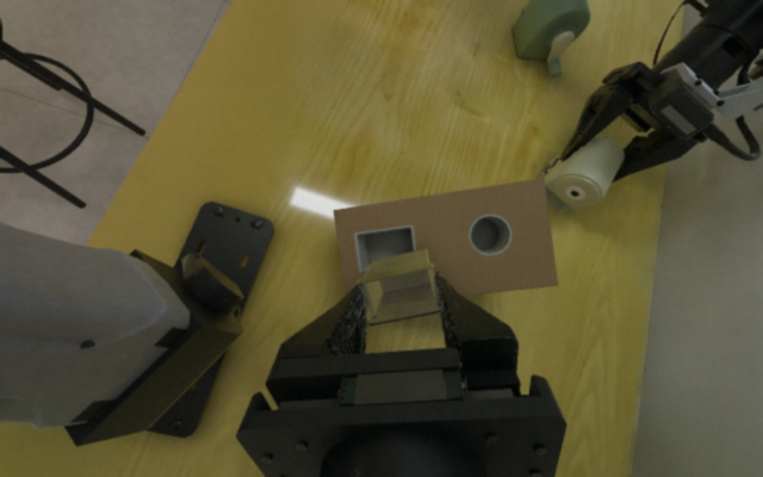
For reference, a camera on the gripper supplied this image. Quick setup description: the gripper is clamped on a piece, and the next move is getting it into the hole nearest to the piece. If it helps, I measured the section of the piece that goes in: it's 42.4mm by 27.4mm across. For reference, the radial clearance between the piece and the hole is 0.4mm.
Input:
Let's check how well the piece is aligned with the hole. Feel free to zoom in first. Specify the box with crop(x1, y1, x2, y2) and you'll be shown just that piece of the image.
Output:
crop(340, 170, 500, 330)
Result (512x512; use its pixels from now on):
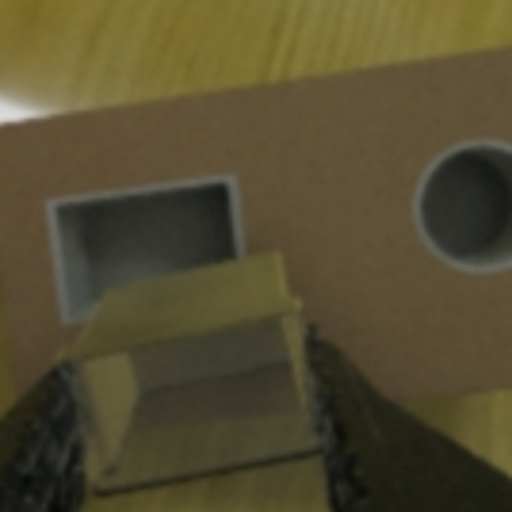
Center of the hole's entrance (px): [147, 250]
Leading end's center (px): [207, 322]
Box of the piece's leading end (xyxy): [109, 248, 305, 393]
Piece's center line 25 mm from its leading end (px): [202, 354]
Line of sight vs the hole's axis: 8°
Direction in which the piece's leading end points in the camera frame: [0.12, -0.17, 0.98]
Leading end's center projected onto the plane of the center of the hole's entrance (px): [208, 320]
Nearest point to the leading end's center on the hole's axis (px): [145, 251]

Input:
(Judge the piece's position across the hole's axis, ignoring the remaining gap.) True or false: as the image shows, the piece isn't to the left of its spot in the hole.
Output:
True

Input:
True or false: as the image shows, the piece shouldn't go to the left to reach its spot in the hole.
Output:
False

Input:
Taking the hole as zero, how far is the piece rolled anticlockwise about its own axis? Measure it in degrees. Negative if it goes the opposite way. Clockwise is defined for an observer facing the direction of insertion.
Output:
6

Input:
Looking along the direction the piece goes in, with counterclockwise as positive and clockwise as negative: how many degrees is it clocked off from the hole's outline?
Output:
6°

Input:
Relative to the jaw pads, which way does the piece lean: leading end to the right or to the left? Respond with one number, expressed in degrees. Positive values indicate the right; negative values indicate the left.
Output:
1

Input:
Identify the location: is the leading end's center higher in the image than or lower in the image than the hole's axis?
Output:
Lower

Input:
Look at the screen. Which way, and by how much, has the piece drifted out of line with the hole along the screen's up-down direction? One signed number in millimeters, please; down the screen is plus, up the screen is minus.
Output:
+17.0 mm

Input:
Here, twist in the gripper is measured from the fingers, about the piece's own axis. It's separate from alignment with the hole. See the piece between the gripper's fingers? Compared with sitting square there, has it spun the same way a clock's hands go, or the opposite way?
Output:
It has spun the opposite way to a clock's hands, by 7°.

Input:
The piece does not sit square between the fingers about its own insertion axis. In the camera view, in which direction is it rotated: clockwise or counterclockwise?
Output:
Counterclockwise

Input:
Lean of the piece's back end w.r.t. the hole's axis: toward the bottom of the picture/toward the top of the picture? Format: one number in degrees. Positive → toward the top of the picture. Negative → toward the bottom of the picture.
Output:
-8

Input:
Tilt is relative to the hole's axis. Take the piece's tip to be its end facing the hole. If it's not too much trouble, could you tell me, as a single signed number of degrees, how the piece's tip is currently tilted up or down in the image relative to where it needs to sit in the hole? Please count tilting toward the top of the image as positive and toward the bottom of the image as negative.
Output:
+8°
